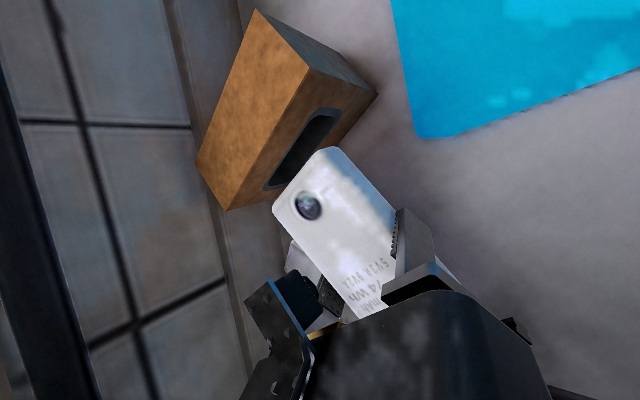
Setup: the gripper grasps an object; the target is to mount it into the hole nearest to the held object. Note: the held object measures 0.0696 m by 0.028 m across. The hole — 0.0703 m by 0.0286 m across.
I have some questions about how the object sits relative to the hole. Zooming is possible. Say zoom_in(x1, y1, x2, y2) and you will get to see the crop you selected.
zoom_in(160, 40, 480, 360)
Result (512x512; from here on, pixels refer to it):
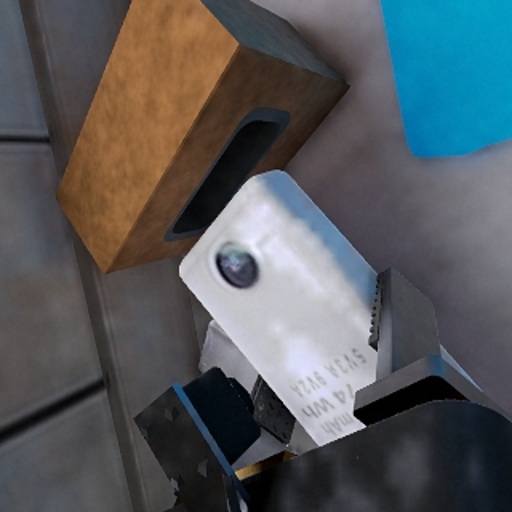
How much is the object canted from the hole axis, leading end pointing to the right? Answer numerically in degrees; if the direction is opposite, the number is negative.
-3
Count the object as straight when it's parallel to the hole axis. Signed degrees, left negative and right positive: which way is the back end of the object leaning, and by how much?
+3°
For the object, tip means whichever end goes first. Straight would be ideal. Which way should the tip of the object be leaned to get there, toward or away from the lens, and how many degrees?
Away from the lens, 8°
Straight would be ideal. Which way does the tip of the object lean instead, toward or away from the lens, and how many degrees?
Toward the lens, 8°
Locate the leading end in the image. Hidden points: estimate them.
(222, 219)
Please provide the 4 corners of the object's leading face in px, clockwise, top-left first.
(248, 174), (275, 166), (203, 252), (175, 266)
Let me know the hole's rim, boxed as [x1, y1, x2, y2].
[173, 120, 279, 233]
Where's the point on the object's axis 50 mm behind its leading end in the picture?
(295, 304)
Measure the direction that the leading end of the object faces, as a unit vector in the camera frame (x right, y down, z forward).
[-0.65, -0.76, 0.11]
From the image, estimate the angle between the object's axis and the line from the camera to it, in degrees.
76 degrees
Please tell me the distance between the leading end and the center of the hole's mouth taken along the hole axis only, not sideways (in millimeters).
13.9 mm
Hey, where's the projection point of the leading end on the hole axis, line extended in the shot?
(241, 204)
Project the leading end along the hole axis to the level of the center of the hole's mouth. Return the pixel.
(205, 196)
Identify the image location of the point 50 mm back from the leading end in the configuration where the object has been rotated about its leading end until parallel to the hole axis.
(290, 307)
